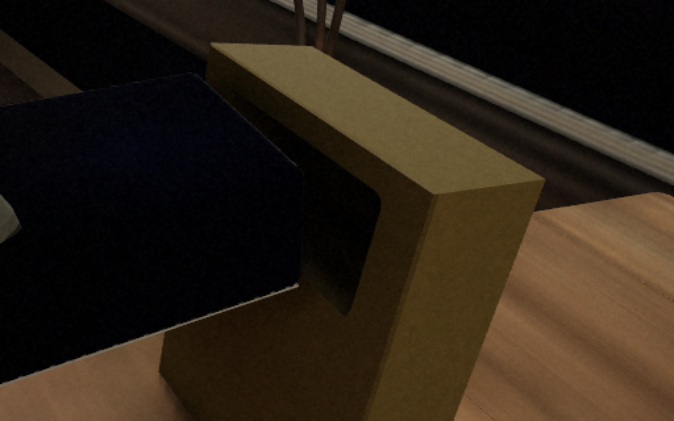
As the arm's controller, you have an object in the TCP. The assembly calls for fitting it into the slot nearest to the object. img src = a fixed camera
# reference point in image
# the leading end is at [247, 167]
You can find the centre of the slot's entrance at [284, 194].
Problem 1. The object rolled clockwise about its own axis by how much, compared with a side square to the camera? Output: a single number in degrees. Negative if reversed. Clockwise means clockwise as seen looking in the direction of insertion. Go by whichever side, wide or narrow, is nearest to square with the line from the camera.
31
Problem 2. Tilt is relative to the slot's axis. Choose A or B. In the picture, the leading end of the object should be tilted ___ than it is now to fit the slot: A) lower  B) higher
A
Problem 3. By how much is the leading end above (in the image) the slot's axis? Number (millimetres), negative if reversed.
7
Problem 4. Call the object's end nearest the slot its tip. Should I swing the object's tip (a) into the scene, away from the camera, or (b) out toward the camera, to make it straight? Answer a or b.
a
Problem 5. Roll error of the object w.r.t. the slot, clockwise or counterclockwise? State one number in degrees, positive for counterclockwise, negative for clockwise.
1
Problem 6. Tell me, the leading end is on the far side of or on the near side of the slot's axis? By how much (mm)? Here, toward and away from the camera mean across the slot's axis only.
far side, 6 mm
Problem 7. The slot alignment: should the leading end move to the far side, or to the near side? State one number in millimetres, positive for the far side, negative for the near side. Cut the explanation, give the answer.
-6
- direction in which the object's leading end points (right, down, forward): [0.86, -0.25, 0.44]
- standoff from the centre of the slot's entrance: 5 mm
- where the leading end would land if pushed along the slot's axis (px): [267, 166]
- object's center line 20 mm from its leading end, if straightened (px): [167, 174]
